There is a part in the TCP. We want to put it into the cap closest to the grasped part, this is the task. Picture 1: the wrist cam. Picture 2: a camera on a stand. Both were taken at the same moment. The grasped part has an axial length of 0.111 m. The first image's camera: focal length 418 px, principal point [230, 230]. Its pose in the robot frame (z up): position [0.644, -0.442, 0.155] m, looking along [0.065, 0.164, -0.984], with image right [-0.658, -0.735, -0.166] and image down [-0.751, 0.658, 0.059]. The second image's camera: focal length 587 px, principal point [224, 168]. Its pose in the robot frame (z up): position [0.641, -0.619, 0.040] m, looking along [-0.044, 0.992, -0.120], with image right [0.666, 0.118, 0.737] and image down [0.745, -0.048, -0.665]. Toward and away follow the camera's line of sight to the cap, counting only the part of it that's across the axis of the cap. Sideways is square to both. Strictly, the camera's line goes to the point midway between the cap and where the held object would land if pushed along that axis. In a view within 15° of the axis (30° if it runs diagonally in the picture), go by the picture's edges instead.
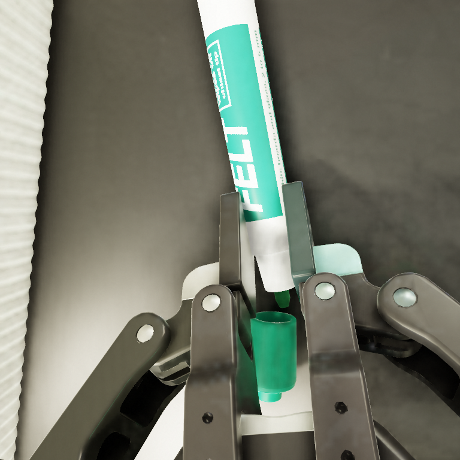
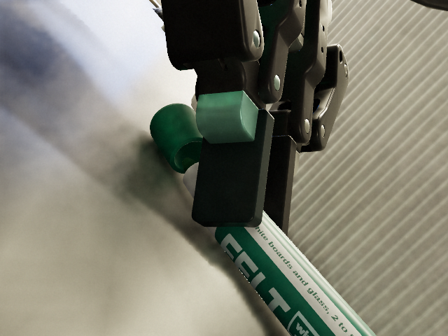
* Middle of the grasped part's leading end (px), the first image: [284, 306]
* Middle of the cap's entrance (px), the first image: [273, 317]
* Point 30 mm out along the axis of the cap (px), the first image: [278, 232]
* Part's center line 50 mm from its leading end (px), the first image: [257, 167]
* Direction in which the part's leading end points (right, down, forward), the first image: [0.20, 0.98, 0.09]
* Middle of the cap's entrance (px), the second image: [192, 156]
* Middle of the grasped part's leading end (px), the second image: [185, 160]
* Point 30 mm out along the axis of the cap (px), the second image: [224, 207]
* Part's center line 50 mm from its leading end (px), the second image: [269, 261]
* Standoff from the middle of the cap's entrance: 3.5 mm
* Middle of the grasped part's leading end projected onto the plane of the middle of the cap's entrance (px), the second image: [182, 155]
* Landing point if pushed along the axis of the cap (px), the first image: [283, 316]

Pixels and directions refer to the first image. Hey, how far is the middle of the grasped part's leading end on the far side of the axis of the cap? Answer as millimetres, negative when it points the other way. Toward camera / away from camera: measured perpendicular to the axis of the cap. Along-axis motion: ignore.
2.0

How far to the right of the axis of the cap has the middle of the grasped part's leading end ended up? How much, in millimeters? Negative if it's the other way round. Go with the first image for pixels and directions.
3.6

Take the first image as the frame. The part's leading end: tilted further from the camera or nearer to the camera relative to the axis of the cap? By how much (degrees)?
Further, 3 degrees

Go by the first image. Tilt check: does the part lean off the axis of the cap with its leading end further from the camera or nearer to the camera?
Further

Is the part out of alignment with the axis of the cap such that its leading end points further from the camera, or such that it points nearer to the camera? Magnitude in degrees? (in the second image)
Nearer, 12 degrees

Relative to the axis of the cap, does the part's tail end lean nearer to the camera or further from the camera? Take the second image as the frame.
Further

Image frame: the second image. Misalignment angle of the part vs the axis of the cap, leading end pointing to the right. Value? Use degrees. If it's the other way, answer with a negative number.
-6

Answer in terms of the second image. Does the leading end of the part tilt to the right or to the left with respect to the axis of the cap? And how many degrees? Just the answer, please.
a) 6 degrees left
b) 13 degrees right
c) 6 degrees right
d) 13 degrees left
a
